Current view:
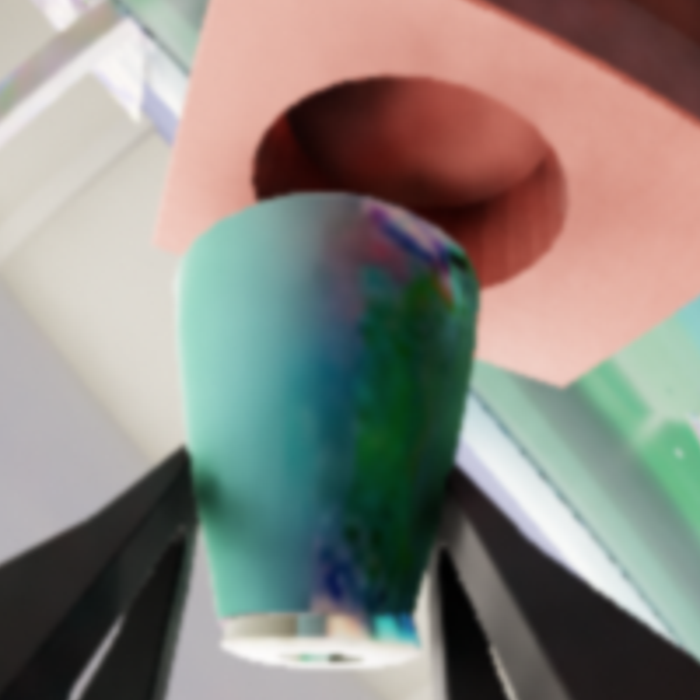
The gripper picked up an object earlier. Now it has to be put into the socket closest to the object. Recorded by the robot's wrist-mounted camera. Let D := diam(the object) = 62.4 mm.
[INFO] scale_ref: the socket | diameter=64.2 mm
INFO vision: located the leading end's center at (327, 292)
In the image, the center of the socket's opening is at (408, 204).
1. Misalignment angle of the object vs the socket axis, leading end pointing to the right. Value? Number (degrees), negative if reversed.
-8.0

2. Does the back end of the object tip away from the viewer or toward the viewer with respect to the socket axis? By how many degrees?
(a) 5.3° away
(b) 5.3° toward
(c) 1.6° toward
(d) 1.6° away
b

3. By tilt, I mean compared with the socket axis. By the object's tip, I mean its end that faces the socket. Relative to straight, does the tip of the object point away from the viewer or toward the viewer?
away

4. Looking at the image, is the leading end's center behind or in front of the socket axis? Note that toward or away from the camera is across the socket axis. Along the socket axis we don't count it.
Behind

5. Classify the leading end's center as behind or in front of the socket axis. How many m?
0.0159 m behind
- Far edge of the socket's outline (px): (387, 293)
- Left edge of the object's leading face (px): (186, 283)
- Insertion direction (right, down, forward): [0.20, -0.81, 0.56]
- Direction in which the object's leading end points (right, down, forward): [0.06, -0.77, 0.64]
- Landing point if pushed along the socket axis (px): (337, 241)
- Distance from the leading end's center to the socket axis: 0.0207 m
